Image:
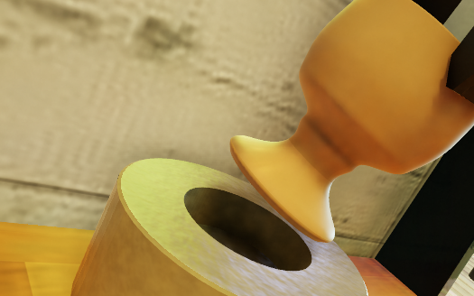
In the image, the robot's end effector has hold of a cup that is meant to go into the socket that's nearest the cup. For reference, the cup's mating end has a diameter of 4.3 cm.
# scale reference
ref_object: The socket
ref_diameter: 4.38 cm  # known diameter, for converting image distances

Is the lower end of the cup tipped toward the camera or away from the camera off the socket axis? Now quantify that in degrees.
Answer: toward, 4.2°
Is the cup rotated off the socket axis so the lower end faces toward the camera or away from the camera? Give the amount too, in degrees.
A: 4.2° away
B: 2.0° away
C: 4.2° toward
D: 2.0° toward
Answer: C
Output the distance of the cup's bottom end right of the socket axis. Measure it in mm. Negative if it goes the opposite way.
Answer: 3
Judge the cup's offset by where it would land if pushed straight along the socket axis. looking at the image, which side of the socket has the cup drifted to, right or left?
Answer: right
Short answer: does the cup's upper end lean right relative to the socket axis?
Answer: yes
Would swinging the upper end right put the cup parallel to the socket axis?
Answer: no
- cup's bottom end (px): [277, 192]
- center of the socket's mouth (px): [249, 225]
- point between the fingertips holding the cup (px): [416, 68]
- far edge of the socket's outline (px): [260, 206]
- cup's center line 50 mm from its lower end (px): [404, 70]
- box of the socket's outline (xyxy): [184, 187, 311, 270]
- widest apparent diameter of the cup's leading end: 141 px
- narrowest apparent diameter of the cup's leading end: 27 px
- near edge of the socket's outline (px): [233, 251]
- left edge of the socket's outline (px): [188, 190]
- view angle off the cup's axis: 79.3°
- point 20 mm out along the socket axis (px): [279, 169]
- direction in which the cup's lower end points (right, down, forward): [-0.69, 0.69, 0.22]
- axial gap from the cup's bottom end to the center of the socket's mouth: 13 mm
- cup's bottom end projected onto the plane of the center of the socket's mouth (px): [257, 227]
